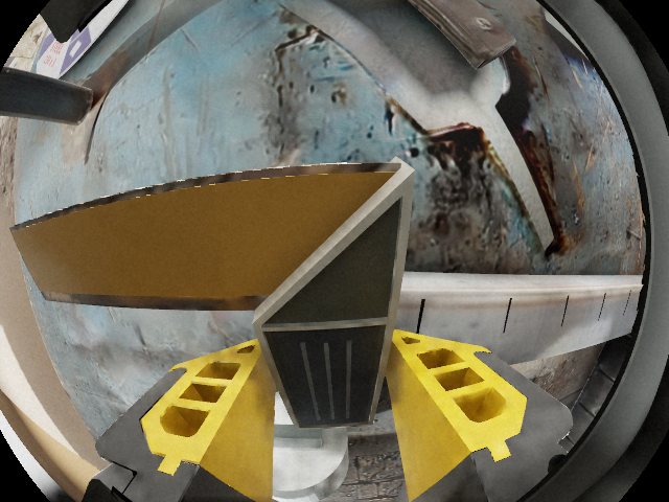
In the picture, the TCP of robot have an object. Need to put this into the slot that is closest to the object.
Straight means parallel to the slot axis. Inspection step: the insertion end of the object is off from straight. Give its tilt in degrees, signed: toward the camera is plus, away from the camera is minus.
-8°
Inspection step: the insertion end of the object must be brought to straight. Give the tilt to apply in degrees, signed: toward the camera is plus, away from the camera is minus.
8°
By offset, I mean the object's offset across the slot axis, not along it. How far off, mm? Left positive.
-29 mm
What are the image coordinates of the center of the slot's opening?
(286, 435)
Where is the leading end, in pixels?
(333, 416)
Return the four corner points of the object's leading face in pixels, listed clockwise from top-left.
(296, 406), (369, 402), (372, 424), (295, 429)
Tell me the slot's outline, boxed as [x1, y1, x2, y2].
[250, 422, 322, 448]
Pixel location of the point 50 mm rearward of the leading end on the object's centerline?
(328, 369)
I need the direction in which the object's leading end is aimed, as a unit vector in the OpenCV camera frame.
[0.03, 0.85, 0.53]
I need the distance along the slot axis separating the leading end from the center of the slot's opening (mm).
21 mm
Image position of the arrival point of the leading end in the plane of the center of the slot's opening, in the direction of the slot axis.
(335, 433)
